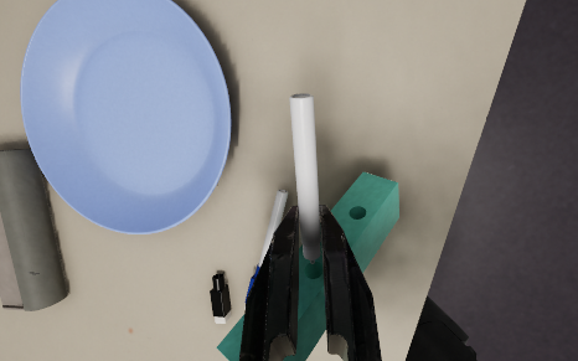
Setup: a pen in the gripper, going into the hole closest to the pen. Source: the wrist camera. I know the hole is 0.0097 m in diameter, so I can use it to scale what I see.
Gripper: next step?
Tilt the pen's tail end 12 degrees left and 11 degrees closer to the camera, pivoting on its leading end. Move the pen 2.4 mm farther from the camera. Then slide it straight in.
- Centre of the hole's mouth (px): [313, 270]
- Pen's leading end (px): [312, 263]
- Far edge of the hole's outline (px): [311, 262]
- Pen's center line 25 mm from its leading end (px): [309, 219]
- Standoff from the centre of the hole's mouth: 9.0 mm
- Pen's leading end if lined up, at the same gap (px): [310, 259]
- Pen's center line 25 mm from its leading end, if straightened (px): [300, 230]
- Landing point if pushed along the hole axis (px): [316, 273]
